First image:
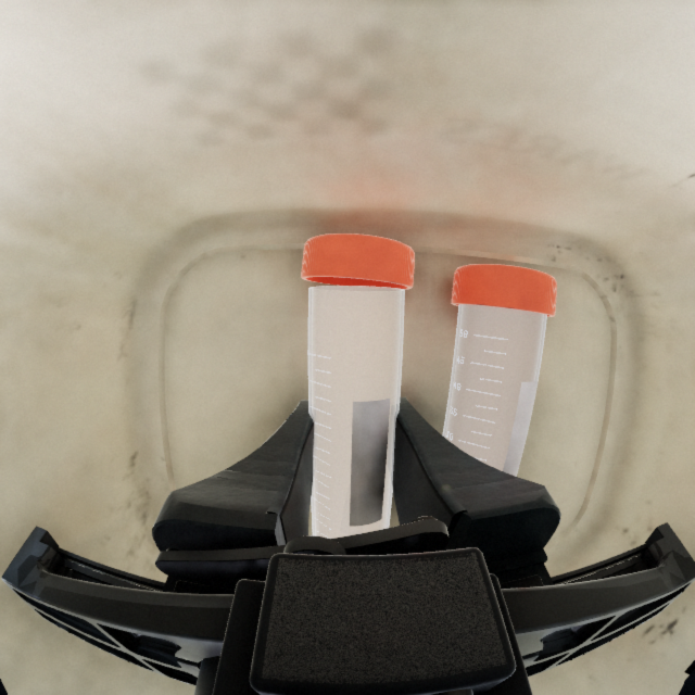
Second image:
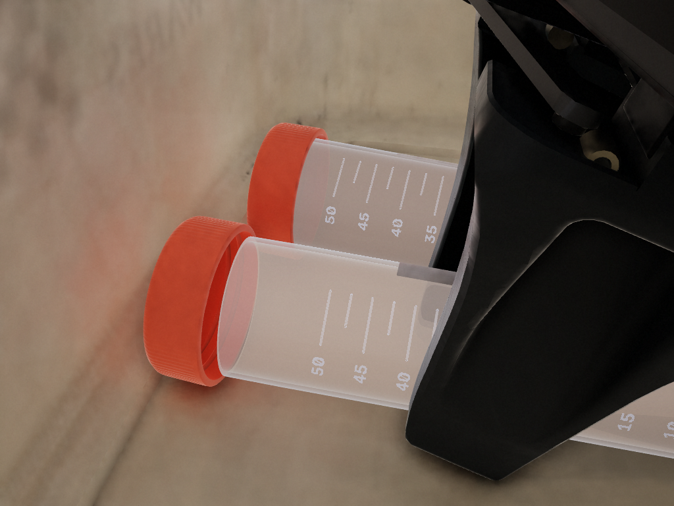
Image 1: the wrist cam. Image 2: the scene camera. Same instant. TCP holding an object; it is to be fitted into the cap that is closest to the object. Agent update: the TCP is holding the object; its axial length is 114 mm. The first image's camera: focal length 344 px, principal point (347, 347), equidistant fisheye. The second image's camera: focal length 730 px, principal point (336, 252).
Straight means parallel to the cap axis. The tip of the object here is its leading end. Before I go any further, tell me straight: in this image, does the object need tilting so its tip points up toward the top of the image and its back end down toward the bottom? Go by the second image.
Yes
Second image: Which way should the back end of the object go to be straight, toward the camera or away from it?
Toward the camera, by 3°.
